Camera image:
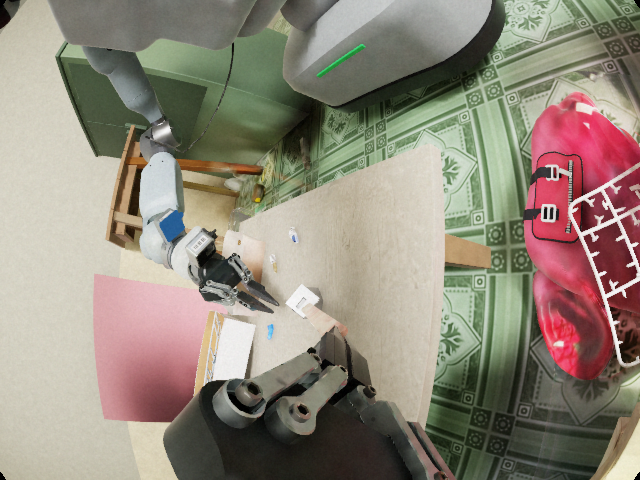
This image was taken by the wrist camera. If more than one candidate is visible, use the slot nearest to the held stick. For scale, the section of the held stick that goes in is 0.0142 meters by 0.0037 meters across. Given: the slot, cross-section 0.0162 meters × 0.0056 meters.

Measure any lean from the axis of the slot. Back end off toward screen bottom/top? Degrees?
Toward screen bottom, 12°

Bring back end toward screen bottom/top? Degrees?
Toward screen top, 12°

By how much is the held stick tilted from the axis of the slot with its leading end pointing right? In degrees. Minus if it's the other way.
-6

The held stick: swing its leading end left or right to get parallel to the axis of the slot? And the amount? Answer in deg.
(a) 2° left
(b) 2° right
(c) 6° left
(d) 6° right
d

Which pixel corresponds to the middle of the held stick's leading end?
(305, 307)

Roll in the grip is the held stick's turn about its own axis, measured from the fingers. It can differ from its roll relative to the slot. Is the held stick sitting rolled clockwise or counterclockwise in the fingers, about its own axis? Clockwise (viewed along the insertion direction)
clockwise

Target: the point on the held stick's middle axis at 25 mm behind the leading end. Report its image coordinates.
(308, 309)

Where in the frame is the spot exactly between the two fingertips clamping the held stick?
(334, 329)

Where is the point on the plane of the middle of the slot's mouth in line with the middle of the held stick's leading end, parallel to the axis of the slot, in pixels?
(305, 307)

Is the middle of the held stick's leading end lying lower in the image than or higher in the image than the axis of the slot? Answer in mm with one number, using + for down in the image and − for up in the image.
5.0

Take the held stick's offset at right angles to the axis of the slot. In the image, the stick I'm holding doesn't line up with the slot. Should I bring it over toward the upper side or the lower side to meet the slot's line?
upper

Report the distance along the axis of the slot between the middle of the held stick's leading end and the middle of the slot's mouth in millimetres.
Unclear from nearly end-on: probably 0 to 25 mm. A side view would help.

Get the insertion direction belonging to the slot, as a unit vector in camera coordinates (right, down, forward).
[-0.06, 0.35, 0.94]

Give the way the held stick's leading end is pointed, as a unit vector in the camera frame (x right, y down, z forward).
[-0.15, 0.15, 0.98]

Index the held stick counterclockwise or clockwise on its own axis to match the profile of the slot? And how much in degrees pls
13° counterclockwise

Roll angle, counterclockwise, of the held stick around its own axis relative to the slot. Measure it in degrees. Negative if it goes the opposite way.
-13

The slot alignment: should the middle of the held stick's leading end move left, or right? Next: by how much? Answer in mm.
5.8 mm left
